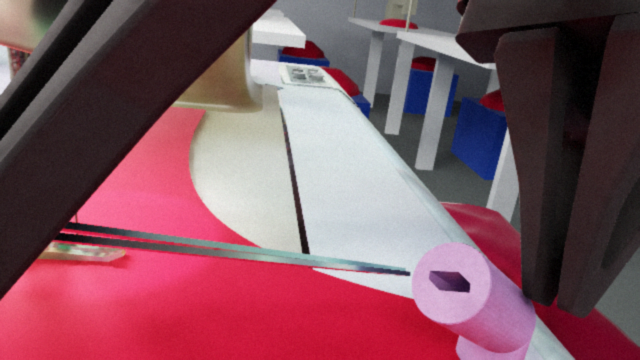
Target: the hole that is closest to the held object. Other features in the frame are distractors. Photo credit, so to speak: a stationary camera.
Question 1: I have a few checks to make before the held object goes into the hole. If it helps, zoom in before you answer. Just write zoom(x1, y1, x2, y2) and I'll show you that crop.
zoom(270, 120, 510, 360)
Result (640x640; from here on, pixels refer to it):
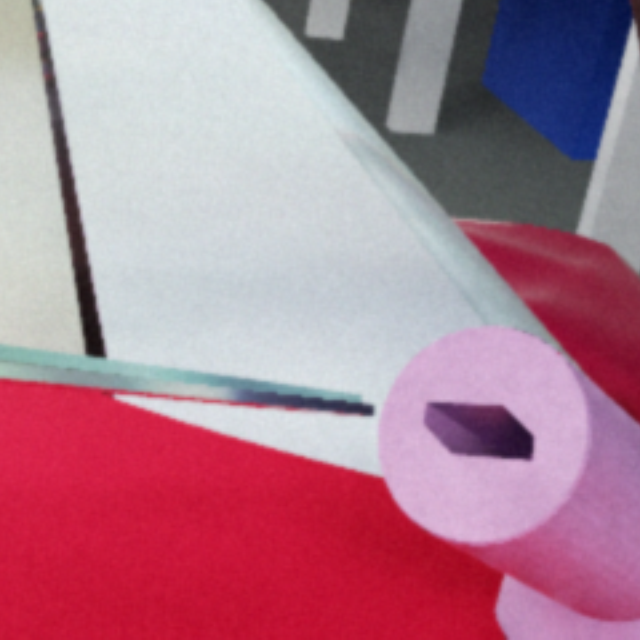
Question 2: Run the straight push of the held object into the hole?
No. Swing the held object's tail end 10 degrees right and 11 degrees up in the image, pivoting on its leading end. Move the held object 2.6 mm right and 4.3 mm up in the image. Then guide it straight in.
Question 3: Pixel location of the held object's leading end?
[347, 405]
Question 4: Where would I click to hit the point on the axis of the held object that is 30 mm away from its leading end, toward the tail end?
[100, 375]
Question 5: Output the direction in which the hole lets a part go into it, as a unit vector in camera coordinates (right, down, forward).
[0.59, 0.44, 0.68]
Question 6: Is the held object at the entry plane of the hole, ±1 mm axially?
No
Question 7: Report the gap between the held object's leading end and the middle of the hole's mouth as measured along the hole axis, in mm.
23.7 mm
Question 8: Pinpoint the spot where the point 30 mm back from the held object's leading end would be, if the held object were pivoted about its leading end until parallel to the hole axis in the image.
[151, 280]
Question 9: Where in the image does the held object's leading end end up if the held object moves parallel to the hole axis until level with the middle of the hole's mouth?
[459, 475]
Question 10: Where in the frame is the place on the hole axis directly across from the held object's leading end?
[369, 353]
